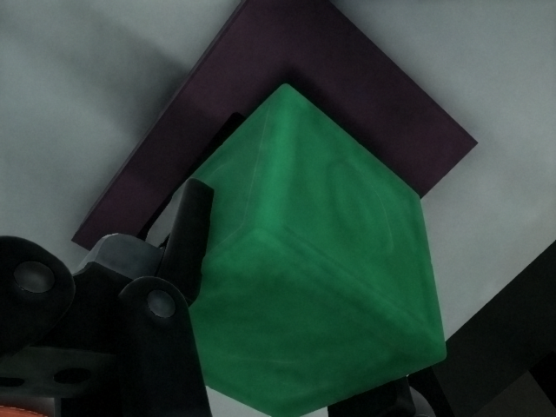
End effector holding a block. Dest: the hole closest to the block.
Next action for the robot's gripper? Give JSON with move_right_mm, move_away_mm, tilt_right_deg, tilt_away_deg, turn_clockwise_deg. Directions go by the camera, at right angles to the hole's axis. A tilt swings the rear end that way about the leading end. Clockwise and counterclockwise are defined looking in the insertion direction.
{"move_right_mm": -14.8, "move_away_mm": 15.8, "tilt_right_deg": 12, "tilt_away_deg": -14, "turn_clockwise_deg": -1}
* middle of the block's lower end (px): (292, 193)
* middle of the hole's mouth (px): (250, 226)
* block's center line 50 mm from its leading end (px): (275, 337)
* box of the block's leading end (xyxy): [172, 77, 421, 274]
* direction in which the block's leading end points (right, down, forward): [0.10, -0.67, 0.73]
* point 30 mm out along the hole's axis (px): (253, 277)
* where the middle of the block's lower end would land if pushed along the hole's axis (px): (288, 177)
